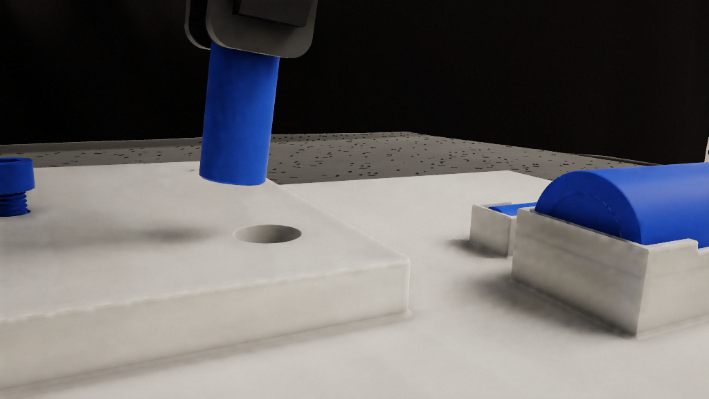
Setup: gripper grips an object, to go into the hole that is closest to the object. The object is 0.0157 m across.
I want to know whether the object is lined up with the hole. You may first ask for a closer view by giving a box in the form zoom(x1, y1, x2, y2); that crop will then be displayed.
zoom(120, 20, 400, 300)
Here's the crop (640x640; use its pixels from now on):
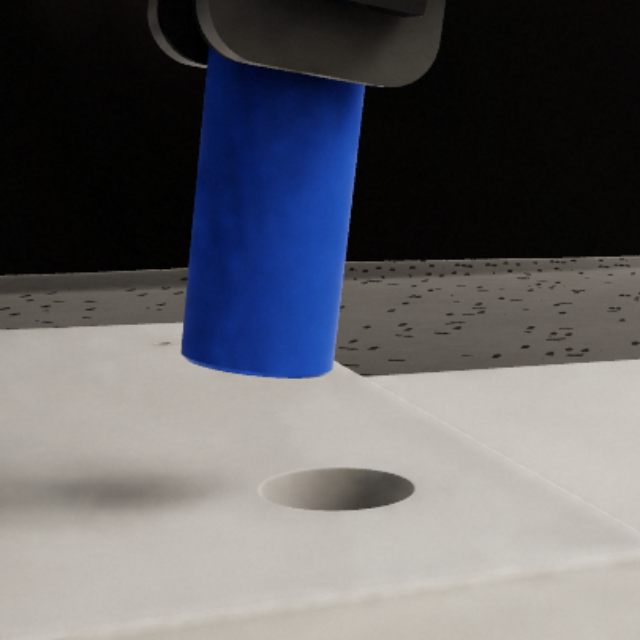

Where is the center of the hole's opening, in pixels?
(337, 487)

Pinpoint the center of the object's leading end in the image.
(257, 364)

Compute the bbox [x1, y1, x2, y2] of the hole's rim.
[260, 466, 413, 510]

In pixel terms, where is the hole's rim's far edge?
(335, 466)

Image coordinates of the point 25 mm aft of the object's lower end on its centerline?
(282, 123)

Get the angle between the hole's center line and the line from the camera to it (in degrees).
74 degrees

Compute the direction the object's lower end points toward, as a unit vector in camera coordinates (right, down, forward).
[-0.14, 0.98, 0.17]

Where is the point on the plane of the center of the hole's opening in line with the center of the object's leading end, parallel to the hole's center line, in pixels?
(259, 494)

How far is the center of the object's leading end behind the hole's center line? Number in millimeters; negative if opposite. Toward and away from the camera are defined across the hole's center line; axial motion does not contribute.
-2.4

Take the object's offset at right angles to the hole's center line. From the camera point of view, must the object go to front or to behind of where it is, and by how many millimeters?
To behind, 2.4 mm

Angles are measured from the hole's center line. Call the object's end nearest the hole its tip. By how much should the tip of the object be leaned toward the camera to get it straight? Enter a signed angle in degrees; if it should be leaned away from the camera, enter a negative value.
-2°

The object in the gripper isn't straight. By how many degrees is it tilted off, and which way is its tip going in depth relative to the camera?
2°, tip toward the camera

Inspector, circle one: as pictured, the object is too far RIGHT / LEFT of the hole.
Left

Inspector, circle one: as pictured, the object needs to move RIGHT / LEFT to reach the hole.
Right
